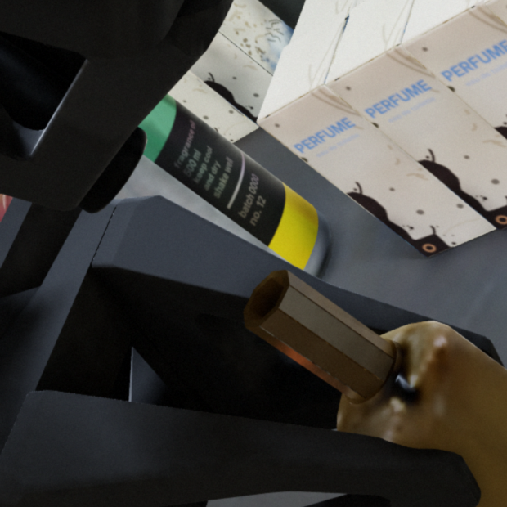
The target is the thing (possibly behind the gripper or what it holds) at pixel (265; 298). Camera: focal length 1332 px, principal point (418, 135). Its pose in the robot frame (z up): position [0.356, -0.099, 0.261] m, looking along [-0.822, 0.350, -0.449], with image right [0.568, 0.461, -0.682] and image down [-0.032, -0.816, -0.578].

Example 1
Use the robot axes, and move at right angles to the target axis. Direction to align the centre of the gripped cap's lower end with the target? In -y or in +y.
-y
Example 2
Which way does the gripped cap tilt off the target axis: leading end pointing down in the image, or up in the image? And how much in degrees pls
3 degrees up
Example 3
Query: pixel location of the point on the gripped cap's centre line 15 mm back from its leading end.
(40, 122)
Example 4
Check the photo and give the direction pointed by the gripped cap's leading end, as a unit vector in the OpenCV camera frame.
[0.75, 0.55, 0.37]
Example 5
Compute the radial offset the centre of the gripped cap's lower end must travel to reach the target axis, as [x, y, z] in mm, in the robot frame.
[0.6, -2.9, 0.0]
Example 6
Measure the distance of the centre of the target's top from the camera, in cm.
23.0 cm
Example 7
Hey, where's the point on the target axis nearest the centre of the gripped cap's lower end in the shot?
(112, 189)
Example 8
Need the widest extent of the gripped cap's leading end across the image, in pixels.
99
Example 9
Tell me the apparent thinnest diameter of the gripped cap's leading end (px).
21
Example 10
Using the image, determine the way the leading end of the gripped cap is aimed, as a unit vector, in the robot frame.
[0.11, 0.03, -0.99]
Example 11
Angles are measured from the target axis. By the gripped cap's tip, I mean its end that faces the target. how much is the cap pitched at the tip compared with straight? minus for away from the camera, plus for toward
+6°
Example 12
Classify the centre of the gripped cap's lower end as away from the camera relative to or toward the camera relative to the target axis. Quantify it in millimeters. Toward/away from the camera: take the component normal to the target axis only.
1.2 mm away
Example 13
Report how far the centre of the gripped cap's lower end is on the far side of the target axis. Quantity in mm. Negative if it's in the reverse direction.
1.2
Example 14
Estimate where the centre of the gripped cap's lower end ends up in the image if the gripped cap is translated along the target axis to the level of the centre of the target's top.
(272, 283)
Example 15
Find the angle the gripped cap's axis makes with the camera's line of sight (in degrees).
78
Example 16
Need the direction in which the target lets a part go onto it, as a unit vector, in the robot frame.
[0.00, 0.00, -1.00]
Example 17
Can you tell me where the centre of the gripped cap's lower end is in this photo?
(120, 174)
